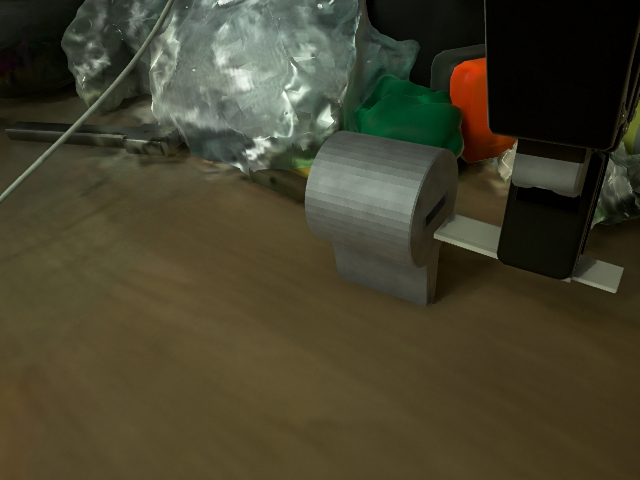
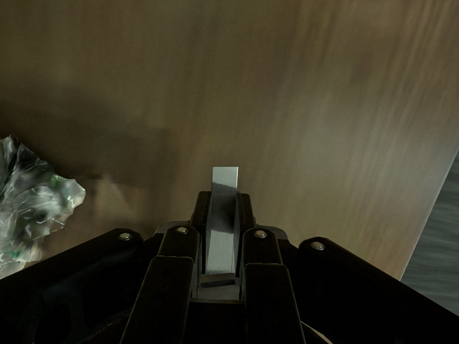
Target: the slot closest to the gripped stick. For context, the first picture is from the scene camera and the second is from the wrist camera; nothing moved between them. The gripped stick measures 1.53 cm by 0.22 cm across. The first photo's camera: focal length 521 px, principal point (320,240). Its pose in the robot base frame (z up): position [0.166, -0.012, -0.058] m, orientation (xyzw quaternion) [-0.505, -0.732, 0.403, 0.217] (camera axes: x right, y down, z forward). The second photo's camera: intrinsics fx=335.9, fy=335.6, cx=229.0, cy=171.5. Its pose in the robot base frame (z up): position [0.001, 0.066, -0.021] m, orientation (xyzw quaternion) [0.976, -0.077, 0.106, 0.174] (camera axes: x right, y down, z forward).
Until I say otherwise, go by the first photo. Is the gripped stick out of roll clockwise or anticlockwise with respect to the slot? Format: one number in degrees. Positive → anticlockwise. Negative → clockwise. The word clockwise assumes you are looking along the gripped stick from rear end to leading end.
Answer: -2
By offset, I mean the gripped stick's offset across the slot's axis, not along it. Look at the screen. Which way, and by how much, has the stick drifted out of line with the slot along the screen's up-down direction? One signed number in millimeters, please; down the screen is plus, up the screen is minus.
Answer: +4.3 mm
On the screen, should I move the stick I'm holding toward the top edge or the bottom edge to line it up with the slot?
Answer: top
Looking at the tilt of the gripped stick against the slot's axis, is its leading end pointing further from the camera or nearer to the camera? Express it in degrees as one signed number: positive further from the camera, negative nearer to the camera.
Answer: -1
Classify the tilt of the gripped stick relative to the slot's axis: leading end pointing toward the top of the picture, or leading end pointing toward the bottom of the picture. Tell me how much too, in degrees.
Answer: 3° up
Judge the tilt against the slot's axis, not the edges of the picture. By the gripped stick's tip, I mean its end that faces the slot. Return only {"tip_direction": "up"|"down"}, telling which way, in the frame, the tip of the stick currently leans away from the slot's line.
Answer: {"tip_direction": "up"}
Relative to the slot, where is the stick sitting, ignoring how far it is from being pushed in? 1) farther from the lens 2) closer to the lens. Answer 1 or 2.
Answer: 1
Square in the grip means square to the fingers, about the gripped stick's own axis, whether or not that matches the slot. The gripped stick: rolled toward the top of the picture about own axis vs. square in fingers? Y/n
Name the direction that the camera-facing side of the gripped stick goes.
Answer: No
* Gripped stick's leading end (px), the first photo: (442,224)
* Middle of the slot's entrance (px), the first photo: (435,210)
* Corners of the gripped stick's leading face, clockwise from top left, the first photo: (451,211), (451,216), (432,238), (433,233)
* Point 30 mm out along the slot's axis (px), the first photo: (525,231)
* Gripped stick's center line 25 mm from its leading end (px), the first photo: (515,247)
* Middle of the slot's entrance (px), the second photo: (218,283)
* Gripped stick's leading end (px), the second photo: (219,272)
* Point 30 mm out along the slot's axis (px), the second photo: (220,229)
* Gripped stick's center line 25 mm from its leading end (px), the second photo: (222,227)
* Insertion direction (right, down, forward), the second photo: [-0.05, 0.95, 0.32]
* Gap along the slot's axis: 3.2 mm
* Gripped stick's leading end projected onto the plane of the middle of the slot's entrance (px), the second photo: (219,278)
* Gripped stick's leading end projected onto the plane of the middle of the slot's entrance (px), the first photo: (433,222)
